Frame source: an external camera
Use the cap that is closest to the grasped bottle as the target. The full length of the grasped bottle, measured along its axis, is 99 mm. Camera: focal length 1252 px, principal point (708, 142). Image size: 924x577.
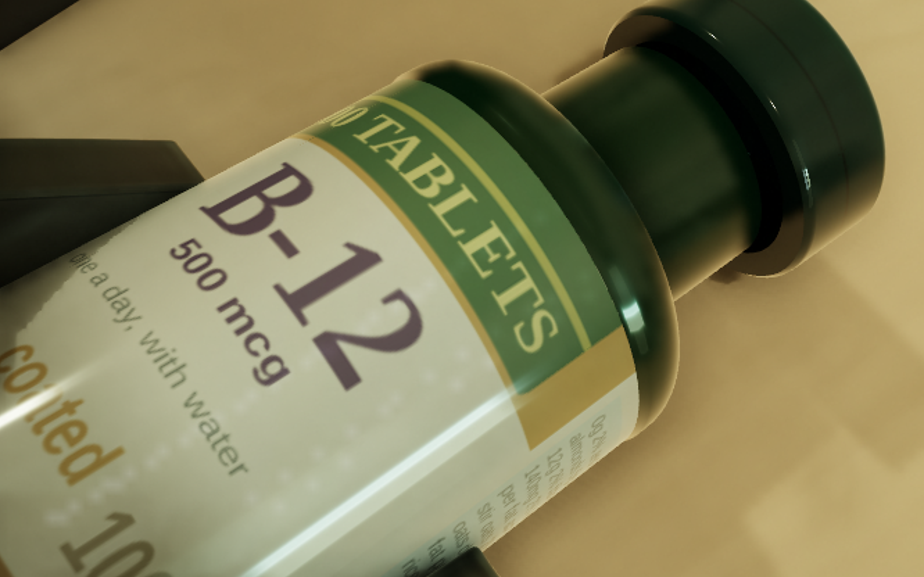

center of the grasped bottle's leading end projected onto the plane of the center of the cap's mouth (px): (683, 149)
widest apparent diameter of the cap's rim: 241 px
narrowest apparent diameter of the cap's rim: 118 px
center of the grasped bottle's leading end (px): (677, 153)
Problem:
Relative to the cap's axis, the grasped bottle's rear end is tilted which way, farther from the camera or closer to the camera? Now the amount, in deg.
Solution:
closer, 1°
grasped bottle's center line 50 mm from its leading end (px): (343, 368)
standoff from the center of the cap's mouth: 1.1 mm
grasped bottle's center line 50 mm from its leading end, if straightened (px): (341, 368)
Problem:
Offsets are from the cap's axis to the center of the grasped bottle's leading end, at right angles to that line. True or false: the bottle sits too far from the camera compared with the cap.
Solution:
True
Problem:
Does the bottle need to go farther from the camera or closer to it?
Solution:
Closer to the camera, by 2.9 mm.
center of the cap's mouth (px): (696, 149)
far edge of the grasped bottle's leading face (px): (632, 182)
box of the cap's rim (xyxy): [618, 41, 782, 252]
